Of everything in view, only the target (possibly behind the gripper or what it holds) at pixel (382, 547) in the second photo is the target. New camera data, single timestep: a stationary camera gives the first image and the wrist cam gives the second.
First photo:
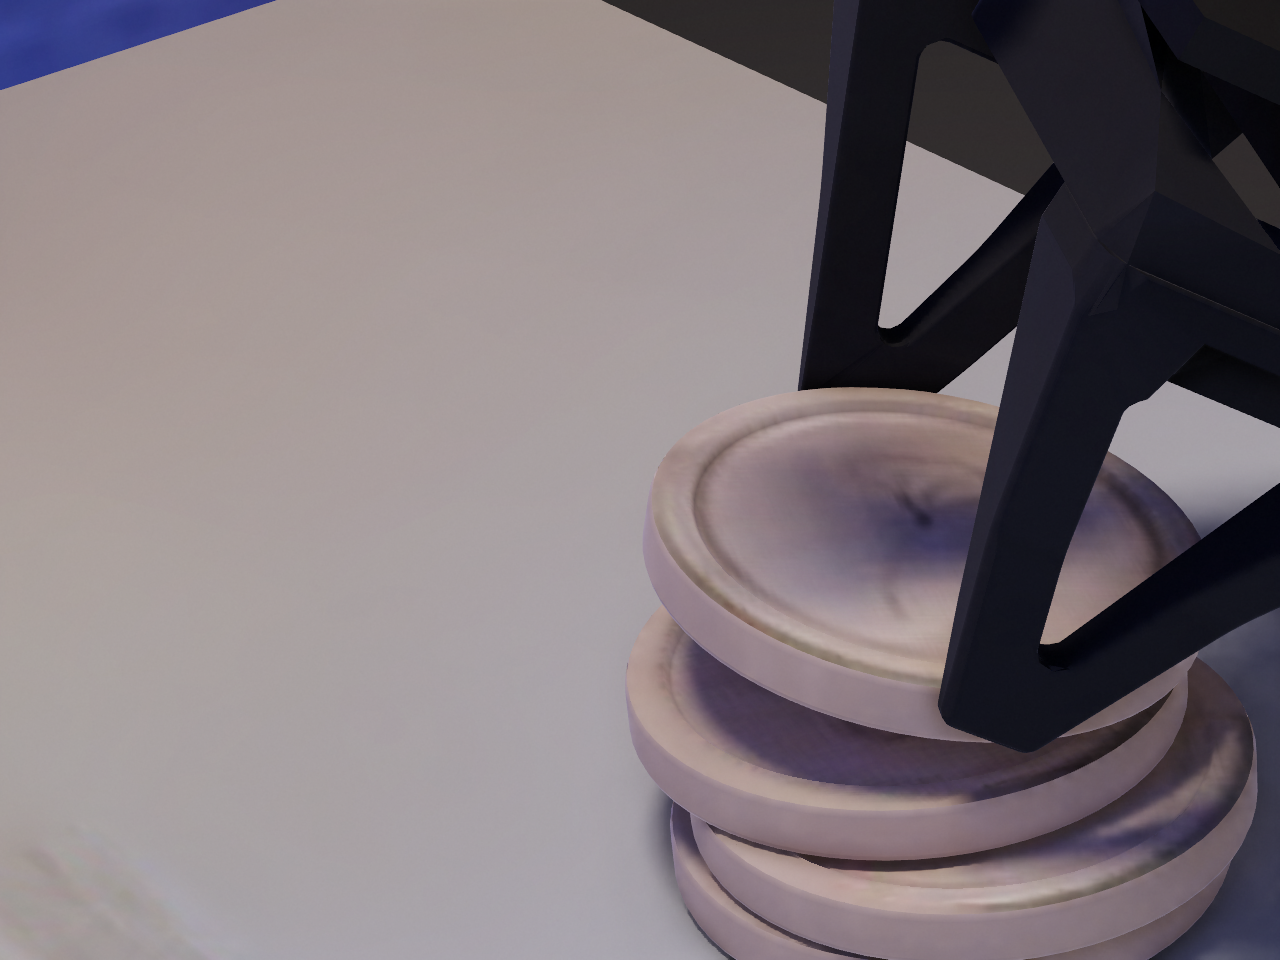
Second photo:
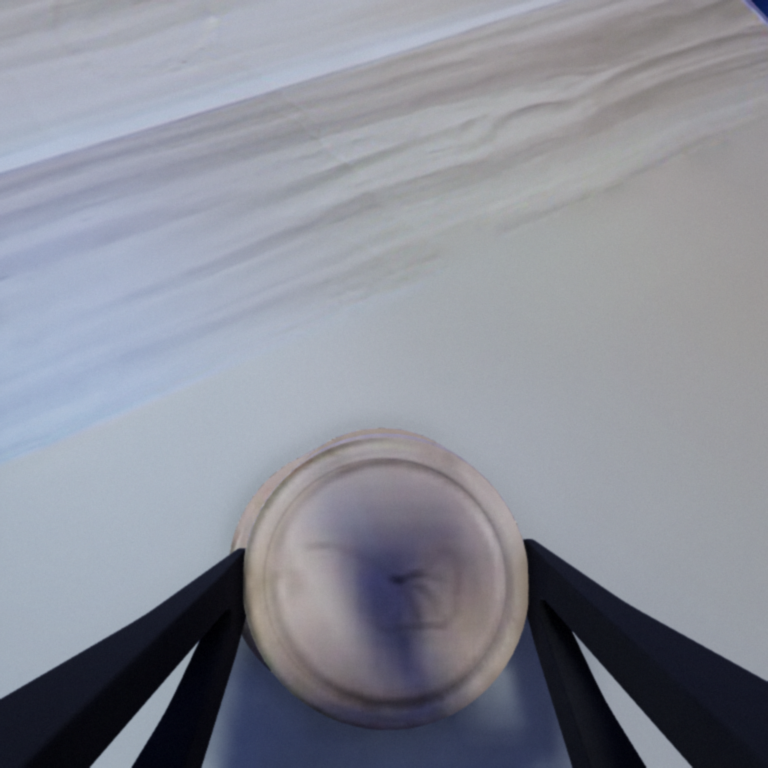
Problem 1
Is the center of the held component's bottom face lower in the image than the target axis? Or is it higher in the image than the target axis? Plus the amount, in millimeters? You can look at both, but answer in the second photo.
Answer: Lower, 3 mm
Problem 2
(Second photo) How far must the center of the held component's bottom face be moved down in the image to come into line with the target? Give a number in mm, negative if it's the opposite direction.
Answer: -3
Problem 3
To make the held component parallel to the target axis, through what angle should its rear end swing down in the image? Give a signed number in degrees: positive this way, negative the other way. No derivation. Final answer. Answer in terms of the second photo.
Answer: -12
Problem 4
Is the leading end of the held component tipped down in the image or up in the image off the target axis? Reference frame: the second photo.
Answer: Up
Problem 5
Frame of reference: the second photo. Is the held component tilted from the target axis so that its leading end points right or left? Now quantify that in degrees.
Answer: Right, 4 degrees
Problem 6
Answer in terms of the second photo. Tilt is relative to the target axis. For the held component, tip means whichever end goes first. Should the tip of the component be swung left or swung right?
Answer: It should be swung left.
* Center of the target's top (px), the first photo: [902, 651]
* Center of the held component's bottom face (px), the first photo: [921, 581]
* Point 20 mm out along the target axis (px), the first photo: [893, 528]
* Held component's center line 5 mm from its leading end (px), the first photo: [927, 551]
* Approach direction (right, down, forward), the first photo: [0.10, 0.87, 0.48]
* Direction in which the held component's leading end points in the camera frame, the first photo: [-0.13, 0.85, 0.51]
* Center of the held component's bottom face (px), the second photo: [385, 567]
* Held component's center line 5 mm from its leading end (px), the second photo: [384, 575]
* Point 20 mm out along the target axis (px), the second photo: [385, 561]
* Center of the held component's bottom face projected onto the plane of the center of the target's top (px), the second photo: [383, 559]
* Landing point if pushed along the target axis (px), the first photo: [926, 646]
